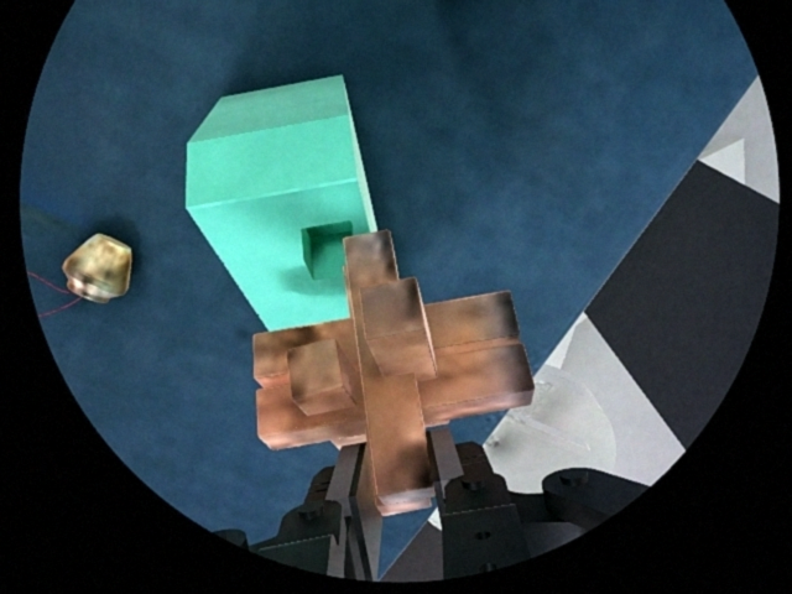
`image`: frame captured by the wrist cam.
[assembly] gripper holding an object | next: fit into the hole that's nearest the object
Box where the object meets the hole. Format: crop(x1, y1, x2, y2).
crop(150, 124, 620, 594)
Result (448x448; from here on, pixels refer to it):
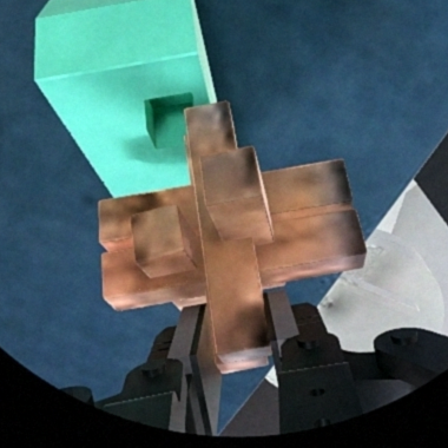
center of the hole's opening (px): (172, 122)
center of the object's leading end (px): (208, 128)
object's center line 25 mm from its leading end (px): (218, 198)
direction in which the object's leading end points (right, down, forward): [-0.14, -0.87, 0.48]
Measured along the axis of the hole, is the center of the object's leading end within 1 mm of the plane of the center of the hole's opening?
yes
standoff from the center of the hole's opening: 0.3 mm
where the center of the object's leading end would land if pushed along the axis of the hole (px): (208, 127)
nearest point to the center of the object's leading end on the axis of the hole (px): (172, 123)
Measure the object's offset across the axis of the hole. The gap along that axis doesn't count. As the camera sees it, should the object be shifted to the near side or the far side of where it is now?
the near side
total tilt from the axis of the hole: 1°
